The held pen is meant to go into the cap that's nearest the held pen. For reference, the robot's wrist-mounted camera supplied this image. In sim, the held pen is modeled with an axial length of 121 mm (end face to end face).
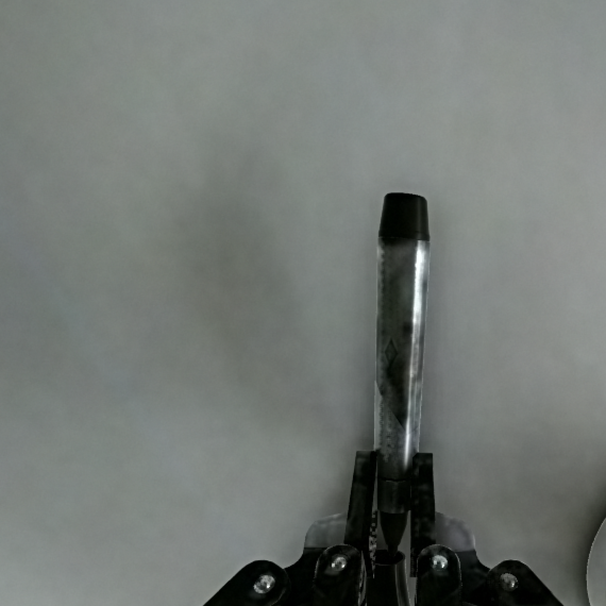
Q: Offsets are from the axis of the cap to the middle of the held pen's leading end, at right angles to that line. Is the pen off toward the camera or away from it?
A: toward

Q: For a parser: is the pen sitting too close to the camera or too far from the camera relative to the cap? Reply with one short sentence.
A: It is too close to the camera.
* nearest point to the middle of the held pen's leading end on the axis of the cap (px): (385, 553)

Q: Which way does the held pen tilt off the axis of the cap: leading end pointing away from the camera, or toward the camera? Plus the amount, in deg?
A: 11° away

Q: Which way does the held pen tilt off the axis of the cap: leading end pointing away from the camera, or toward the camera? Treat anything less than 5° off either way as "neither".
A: away
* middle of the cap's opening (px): (385, 556)
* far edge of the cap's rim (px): (386, 549)
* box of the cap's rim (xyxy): [368, 549, 403, 564]

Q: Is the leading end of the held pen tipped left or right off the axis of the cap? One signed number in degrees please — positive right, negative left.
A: 1
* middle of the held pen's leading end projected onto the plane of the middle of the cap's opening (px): (392, 559)
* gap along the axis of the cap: 1.4 mm
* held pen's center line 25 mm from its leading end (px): (394, 499)
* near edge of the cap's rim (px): (385, 564)
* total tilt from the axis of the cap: 11°
